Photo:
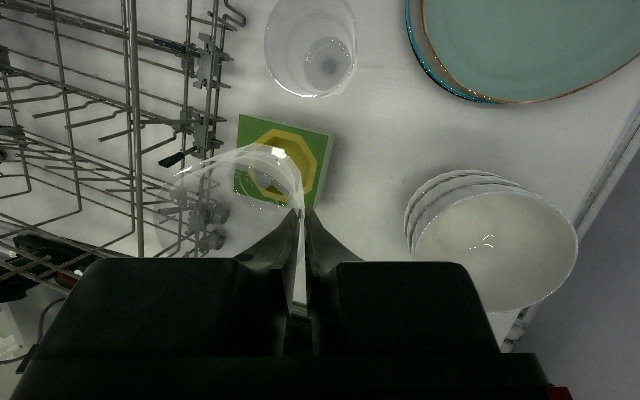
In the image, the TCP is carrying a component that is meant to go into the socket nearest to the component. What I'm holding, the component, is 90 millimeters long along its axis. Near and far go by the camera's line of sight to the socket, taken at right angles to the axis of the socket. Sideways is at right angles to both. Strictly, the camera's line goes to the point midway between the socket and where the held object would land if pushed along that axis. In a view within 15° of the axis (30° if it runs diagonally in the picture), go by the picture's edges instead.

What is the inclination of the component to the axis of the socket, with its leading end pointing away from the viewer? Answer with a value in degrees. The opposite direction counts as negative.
9
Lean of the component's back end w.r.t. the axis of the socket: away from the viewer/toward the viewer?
toward
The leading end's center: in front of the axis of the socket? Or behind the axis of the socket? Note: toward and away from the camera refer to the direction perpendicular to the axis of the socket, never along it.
in front
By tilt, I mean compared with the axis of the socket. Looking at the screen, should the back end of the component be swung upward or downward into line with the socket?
upward
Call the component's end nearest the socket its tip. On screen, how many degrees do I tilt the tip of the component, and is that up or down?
11°, down
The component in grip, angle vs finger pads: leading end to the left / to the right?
right
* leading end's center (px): [265, 179]
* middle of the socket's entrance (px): [281, 167]
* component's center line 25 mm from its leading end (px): [258, 189]
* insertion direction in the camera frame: [0.22, -0.32, 0.92]
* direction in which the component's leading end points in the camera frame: [-0.01, -0.43, 0.90]
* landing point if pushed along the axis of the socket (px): [291, 164]
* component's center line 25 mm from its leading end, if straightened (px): [251, 186]
